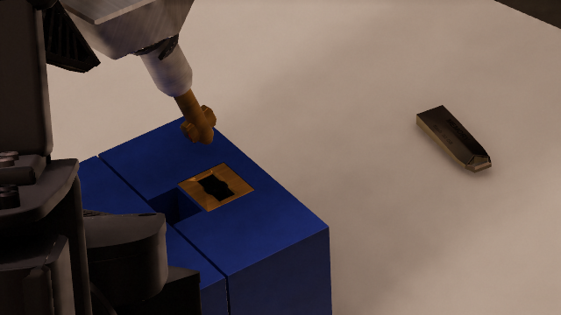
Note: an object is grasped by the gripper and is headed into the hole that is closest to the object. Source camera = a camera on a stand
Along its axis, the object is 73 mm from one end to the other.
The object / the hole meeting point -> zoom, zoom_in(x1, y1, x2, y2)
zoom_in(120, 50, 310, 240)
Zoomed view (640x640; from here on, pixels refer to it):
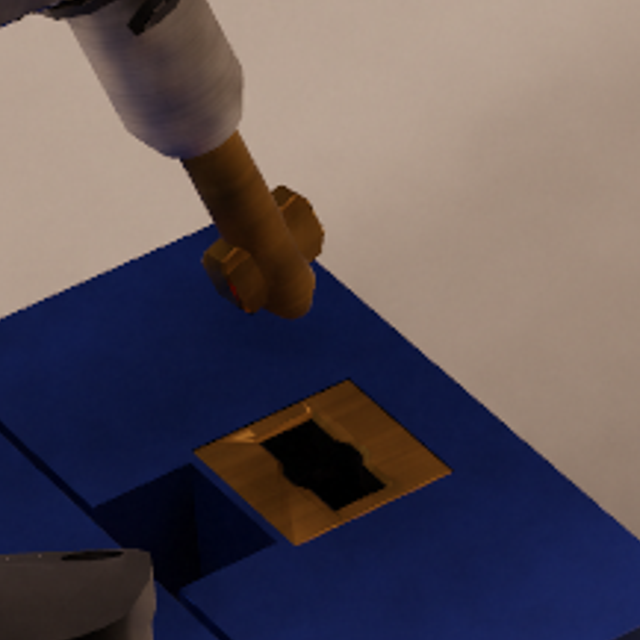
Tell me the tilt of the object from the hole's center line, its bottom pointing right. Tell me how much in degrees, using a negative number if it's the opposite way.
+18
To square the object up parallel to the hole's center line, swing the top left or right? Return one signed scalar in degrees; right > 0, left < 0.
+18
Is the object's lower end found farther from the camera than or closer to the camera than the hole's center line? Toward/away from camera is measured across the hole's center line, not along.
farther
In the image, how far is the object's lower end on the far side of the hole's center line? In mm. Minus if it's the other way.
+5.3
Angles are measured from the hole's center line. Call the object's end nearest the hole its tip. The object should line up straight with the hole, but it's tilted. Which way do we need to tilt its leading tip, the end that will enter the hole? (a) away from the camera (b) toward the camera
b
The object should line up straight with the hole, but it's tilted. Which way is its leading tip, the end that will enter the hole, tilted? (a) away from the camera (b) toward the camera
a
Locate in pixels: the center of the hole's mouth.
[322, 460]
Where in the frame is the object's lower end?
[297, 309]
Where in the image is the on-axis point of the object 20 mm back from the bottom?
[218, 162]
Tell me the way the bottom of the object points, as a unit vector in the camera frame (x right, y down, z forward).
[0.34, 0.67, 0.66]
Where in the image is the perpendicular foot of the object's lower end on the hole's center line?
[313, 343]
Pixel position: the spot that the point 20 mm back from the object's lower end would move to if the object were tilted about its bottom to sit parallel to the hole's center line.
[283, 137]
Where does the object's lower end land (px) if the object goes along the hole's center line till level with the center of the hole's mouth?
[306, 426]
